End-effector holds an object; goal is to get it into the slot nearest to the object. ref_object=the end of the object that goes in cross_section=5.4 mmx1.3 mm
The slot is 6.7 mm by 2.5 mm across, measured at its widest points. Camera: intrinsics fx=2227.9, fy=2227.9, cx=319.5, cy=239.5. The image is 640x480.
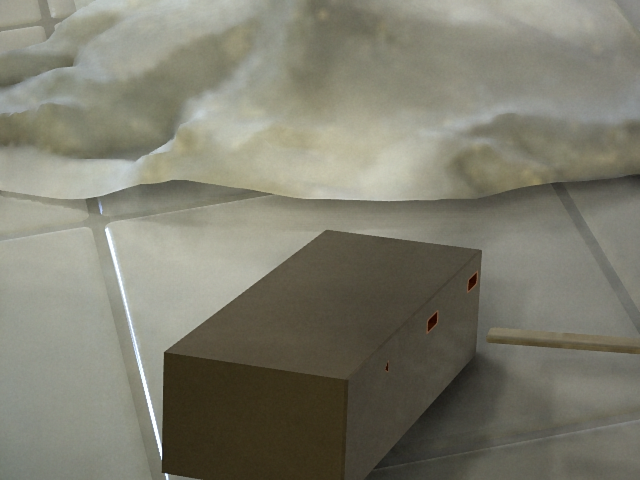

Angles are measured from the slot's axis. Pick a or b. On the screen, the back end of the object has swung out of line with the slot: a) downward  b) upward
b
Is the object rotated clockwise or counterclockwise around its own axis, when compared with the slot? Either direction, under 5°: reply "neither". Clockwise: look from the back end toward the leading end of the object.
counterclockwise
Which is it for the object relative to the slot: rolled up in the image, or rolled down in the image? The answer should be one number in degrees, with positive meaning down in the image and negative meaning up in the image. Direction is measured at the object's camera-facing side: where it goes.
8
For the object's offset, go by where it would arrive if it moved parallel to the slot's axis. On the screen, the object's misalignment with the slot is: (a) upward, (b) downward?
(b) downward
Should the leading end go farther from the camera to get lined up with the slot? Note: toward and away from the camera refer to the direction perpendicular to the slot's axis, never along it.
no
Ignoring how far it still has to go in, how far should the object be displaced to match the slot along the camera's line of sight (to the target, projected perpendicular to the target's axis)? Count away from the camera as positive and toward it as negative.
-9.6 mm
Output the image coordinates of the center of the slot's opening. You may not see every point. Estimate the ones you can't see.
(432, 321)
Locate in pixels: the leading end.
(488, 334)
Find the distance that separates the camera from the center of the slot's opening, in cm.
45.0 cm
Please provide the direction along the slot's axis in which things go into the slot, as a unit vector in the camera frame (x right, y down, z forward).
[-0.94, -0.12, 0.31]
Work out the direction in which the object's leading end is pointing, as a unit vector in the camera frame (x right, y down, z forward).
[-0.96, -0.06, 0.28]
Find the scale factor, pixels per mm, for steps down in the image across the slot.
5.0
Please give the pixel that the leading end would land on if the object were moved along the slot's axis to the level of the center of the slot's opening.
(443, 328)
